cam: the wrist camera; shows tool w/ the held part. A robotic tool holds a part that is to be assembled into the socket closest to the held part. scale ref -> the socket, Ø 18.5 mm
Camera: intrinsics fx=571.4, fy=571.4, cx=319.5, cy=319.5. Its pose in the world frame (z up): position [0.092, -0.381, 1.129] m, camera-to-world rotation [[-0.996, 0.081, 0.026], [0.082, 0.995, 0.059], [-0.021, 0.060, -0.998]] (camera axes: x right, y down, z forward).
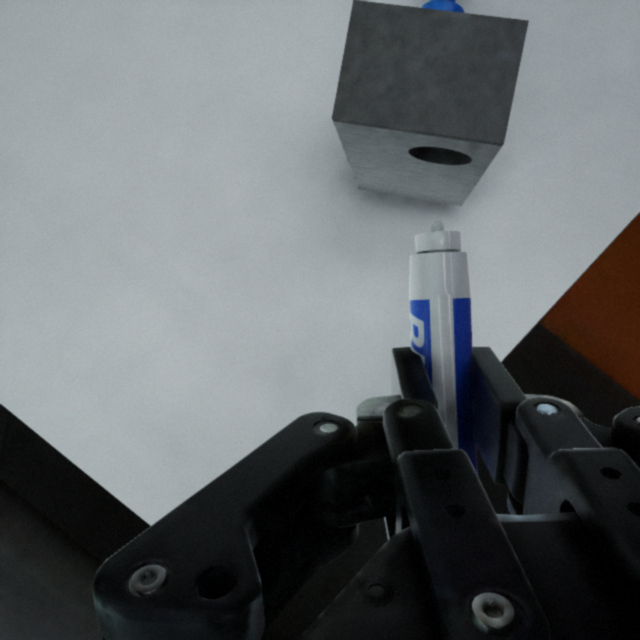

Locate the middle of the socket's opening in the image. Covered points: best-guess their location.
(439,156)

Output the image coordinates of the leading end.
(437,220)

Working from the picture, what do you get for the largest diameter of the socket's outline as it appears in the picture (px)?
64 px

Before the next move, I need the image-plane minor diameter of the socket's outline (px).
16 px

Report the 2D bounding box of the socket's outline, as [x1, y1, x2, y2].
[408, 146, 471, 165]

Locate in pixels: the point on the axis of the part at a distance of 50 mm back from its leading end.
(443,397)

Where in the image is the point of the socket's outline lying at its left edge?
(408,151)

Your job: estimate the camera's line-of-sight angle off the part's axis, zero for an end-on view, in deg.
82°

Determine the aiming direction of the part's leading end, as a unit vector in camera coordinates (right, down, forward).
[-0.04, -1.00, -0.02]

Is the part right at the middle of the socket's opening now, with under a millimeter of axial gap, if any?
no

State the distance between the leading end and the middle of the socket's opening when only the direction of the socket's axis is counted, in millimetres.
19.6 mm

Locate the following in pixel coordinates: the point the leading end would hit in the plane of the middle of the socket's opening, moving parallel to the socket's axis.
(450,151)

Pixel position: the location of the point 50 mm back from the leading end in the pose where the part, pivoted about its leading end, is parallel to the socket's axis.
(403,393)

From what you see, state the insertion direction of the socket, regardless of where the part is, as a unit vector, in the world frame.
[-0.26, -0.97, 0.00]

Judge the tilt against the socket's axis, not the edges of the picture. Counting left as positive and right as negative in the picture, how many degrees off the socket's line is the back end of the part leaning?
-13°

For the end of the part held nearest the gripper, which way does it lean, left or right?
right

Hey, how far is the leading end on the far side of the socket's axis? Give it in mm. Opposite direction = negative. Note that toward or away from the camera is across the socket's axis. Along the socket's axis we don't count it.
-7.2

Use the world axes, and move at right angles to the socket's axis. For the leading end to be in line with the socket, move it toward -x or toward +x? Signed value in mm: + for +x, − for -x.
1.6

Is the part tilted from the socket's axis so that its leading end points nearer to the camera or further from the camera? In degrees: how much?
0°

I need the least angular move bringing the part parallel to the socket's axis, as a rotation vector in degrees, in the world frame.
[-2, 1, -13]

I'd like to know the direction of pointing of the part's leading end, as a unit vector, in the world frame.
[-0.04, -1.00, -0.04]

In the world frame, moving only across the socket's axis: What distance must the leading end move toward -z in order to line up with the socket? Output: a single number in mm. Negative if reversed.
7.6
